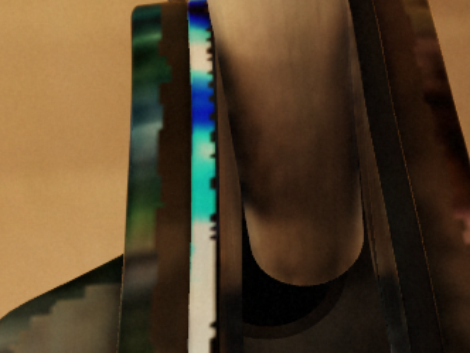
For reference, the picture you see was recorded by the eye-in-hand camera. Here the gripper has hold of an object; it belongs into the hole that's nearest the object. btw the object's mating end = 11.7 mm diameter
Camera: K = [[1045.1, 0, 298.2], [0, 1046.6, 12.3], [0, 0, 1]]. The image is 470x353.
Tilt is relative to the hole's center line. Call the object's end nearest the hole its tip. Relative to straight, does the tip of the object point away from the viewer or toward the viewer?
toward

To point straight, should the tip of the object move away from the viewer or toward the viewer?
away

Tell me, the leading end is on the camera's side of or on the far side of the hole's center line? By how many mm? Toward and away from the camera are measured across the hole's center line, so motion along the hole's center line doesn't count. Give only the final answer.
1 mm to the far side

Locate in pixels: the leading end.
(307, 242)

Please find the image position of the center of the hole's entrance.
(271, 266)

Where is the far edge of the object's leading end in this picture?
(299, 200)

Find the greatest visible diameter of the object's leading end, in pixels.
113

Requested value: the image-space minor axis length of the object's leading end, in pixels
89

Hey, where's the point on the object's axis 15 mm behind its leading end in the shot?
(294, 139)

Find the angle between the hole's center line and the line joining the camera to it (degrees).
29

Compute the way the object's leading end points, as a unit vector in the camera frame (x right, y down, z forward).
[0.08, 0.78, 0.62]

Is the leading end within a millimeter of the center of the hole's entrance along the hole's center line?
Yes

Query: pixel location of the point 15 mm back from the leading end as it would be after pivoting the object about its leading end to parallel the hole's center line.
(296, 159)

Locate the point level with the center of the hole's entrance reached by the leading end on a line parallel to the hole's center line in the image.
(308, 246)
